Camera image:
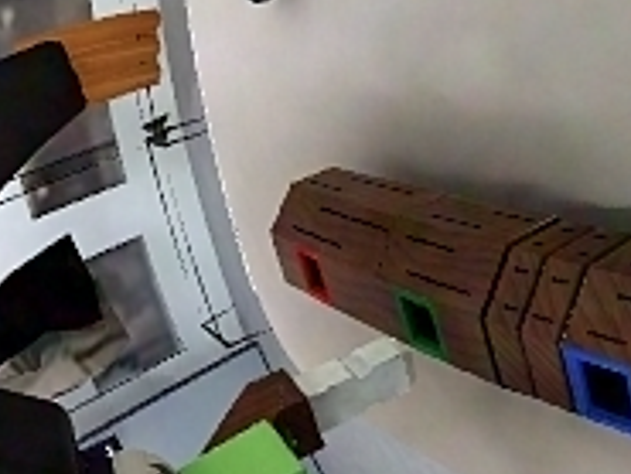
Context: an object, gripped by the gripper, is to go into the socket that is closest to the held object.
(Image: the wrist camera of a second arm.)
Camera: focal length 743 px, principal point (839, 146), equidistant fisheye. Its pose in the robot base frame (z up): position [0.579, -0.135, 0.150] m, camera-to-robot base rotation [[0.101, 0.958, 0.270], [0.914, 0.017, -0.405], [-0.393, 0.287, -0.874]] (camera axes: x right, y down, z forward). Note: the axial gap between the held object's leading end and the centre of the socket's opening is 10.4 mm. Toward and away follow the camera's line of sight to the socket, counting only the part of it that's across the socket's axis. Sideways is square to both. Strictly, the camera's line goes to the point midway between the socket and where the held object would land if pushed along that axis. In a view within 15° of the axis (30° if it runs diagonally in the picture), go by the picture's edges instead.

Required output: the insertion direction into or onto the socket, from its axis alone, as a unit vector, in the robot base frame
[0.00, 0.00, -1.00]

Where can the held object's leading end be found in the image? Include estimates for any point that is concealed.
(407, 358)

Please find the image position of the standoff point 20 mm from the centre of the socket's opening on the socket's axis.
(368, 356)

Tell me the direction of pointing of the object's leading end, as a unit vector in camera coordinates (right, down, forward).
[0.52, -0.24, 0.82]

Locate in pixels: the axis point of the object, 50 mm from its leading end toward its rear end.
(253, 430)

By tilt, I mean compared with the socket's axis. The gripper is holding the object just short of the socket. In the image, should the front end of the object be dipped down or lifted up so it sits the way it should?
up

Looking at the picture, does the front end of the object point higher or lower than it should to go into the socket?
lower

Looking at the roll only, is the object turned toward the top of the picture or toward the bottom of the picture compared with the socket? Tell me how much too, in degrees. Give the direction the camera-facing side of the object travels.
Unclear from this view: somewhere between 14.0 degrees up and 23.0 degrees down. A closer look or another angle would help.

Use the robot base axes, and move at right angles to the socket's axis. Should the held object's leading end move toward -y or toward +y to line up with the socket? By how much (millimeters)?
-y, 4.4 mm

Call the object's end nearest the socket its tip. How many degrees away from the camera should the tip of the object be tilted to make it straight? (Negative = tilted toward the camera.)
5.7°

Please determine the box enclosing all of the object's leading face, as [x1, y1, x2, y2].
[395, 336, 419, 380]

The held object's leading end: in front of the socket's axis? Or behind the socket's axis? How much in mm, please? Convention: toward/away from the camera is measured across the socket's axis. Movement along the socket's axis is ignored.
Hard to tell from this view: probably between 5.0 mm in front and 6.0 mm behind. A closer look or another angle would help.

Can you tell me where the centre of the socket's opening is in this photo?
(420, 325)

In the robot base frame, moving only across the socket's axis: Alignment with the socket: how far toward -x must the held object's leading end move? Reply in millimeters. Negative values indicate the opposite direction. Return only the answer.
4.6

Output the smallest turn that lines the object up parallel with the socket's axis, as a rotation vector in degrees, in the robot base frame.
[-8, 3, 0]

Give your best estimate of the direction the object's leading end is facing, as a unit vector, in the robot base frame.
[0.05, 0.13, -0.99]

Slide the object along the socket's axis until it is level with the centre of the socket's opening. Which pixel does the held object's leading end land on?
(433, 342)
